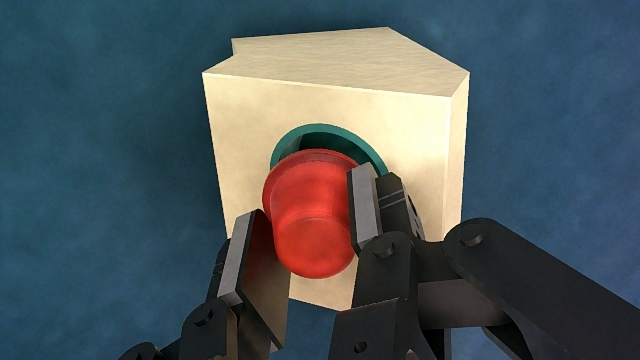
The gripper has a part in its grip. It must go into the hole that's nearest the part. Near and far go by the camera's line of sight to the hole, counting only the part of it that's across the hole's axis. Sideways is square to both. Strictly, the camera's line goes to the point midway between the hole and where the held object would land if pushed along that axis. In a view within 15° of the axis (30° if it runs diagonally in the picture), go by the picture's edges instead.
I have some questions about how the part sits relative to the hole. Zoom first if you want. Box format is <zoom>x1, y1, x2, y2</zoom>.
<zoom>250, 90, 480, 320</zoom>
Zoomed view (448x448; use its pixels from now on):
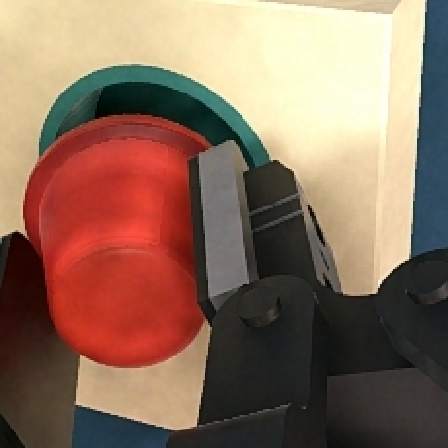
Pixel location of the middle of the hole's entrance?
(154, 189)
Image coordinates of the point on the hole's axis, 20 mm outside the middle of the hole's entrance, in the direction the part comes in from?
(99, 250)
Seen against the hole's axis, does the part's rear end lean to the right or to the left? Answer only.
Right
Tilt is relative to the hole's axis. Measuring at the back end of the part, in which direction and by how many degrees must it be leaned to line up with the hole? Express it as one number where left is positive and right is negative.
+19°
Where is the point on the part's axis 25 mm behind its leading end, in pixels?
(127, 304)
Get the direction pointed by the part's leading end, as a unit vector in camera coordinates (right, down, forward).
[0.02, -0.50, 0.87]
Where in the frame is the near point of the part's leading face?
(192, 129)
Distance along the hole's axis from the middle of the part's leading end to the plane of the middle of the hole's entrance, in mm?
8.2 mm
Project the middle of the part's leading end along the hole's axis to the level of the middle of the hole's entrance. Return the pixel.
(153, 185)
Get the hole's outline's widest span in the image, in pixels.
233 px
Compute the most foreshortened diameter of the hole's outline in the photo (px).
183 px
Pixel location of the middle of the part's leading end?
(132, 209)
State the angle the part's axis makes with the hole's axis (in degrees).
24°
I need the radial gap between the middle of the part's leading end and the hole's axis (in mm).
0.6 mm
